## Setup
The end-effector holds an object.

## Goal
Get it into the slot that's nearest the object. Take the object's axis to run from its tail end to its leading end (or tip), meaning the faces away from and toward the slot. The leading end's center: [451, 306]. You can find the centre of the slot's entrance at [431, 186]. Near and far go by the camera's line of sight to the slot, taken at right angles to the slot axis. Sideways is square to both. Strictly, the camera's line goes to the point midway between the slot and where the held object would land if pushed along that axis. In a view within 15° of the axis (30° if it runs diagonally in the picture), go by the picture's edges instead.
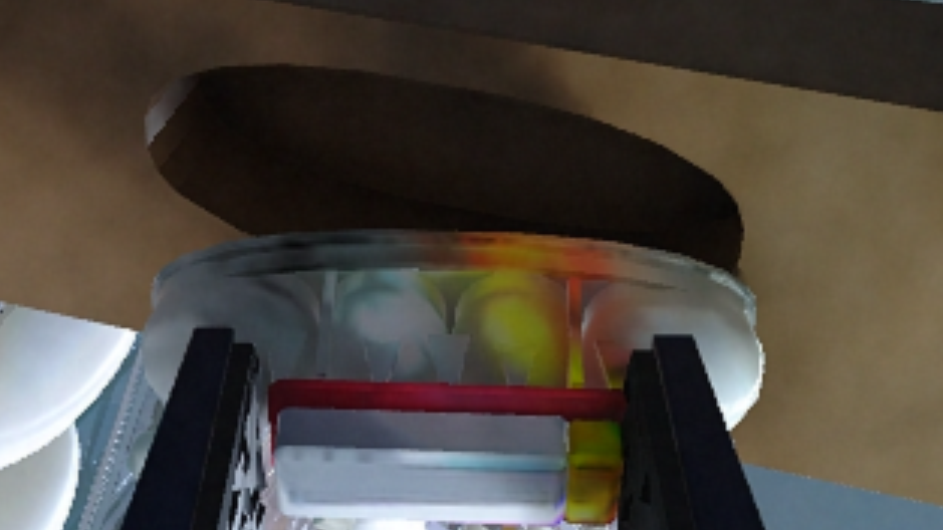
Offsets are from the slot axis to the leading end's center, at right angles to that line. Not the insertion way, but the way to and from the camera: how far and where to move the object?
5.9 mm closer to the camera
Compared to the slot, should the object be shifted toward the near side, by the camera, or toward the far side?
Toward the near side, 5.9 mm.
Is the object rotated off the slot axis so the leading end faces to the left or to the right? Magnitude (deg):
Left, 17°
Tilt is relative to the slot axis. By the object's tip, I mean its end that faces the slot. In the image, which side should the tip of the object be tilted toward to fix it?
Right
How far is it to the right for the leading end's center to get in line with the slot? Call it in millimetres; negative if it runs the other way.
-7.2
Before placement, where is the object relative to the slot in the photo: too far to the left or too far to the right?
It's too far to the right.
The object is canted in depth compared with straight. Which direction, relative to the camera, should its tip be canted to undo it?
Away from the camera
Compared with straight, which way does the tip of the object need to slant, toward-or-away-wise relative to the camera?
Away from the camera
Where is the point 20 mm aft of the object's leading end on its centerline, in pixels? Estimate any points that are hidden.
[446, 465]
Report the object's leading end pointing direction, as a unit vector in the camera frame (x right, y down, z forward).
[0.06, -0.72, 0.69]
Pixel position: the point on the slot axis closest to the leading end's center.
[407, 231]
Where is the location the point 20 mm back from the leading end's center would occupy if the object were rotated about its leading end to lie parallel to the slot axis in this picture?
[389, 433]
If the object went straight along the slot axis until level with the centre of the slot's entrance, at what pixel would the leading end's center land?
[474, 260]
